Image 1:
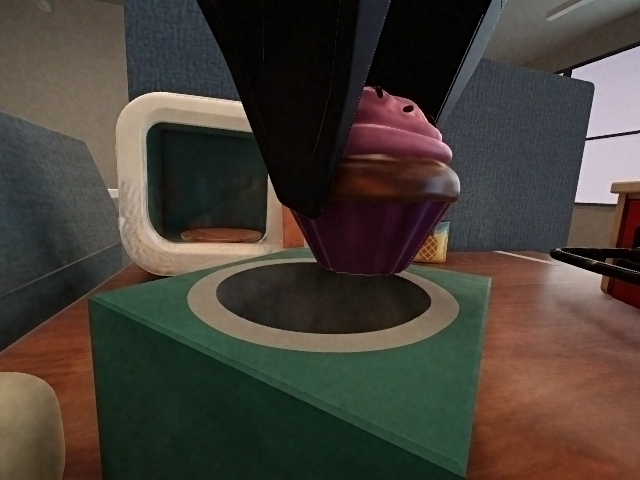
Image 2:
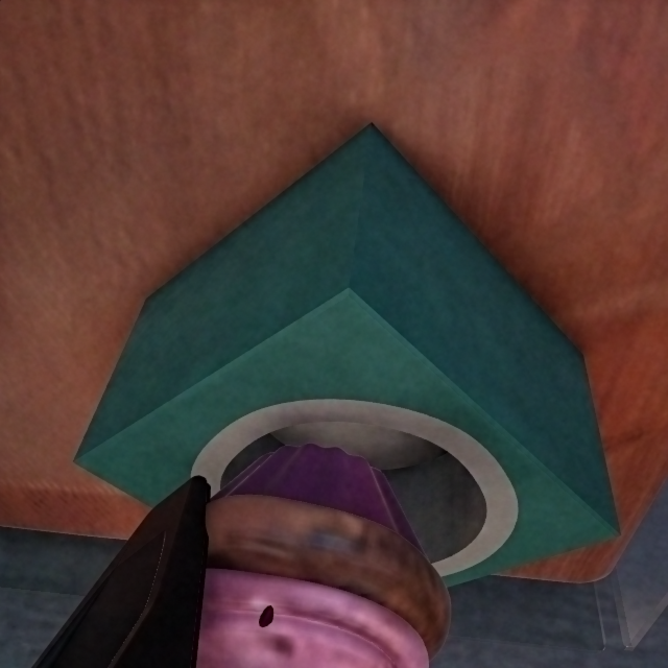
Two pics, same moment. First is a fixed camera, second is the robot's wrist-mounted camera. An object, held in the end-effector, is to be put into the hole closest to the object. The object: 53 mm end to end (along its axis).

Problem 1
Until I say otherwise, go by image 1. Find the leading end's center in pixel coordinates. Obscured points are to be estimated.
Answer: (361, 266)

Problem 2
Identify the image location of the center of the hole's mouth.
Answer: (323, 286)

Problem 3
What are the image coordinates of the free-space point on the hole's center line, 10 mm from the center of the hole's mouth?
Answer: (325, 251)

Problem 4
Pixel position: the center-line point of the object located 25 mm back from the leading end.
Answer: (365, 185)

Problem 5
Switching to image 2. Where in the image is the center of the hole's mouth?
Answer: (352, 506)

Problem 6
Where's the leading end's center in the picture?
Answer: (322, 481)

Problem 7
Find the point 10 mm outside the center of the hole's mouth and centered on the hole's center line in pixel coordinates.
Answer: (348, 548)

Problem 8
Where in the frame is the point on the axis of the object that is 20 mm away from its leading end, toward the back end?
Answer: (304, 575)

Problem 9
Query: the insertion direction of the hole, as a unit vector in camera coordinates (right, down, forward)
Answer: [0.10, -0.69, 0.71]

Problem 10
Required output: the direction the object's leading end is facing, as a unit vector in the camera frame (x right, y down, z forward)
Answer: [0.16, -0.69, 0.71]

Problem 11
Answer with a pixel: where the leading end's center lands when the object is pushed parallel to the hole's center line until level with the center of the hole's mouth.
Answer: (325, 466)

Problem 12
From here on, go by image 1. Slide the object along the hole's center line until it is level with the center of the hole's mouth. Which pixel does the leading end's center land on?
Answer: (361, 278)

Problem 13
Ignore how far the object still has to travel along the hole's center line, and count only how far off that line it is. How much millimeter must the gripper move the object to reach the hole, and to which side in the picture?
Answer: 10.9 mm to the left

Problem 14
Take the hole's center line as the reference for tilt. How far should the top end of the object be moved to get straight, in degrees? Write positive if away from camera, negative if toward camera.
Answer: -2.7°

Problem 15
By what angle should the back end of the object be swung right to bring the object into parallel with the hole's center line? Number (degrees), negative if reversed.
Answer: 1.2

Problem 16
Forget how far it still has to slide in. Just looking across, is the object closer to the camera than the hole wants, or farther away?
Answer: farther away

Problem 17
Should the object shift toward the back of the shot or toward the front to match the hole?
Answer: Toward the front
